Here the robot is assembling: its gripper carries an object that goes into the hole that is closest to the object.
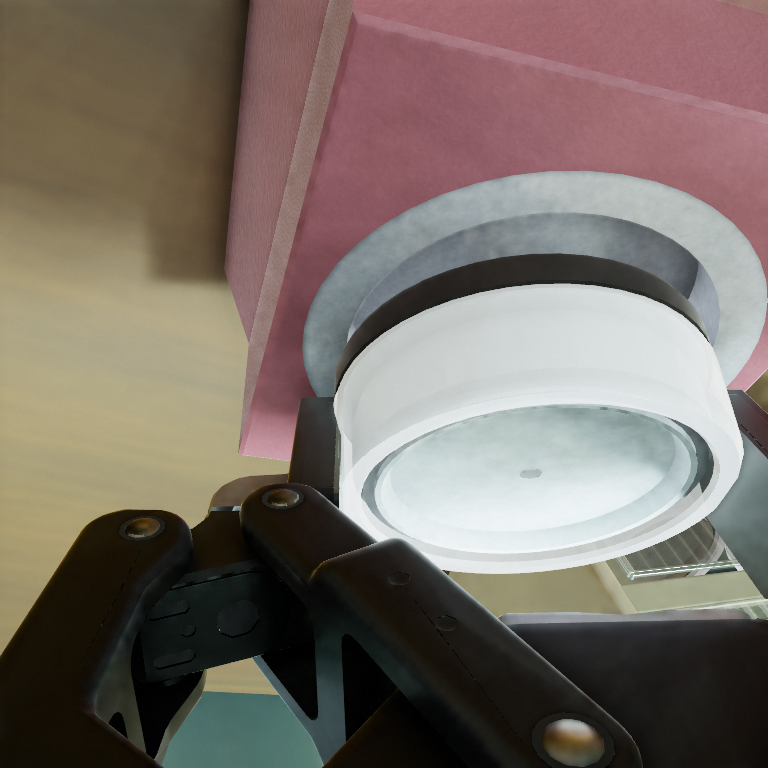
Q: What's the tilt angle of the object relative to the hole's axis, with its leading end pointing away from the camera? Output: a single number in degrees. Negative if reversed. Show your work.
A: If it were straight, the object would be seen about 52° from end-on
It's seen about 56° from end-on
Its tail end leans 56 - 52 = 4° away from the camera, so its leading end points toward the camera
=> -4
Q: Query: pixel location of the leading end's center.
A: (516, 374)
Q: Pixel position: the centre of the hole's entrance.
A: (529, 353)
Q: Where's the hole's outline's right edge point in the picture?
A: (719, 323)
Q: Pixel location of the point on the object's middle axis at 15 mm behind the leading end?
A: (526, 440)
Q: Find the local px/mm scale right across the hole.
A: 5.1
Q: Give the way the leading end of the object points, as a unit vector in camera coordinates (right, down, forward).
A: [-0.03, -0.83, 0.56]
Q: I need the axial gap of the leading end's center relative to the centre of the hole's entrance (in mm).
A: 5.0
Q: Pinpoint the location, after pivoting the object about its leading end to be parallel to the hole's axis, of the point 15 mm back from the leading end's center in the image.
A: (526, 437)
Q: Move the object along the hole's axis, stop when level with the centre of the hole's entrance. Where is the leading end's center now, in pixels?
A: (513, 354)
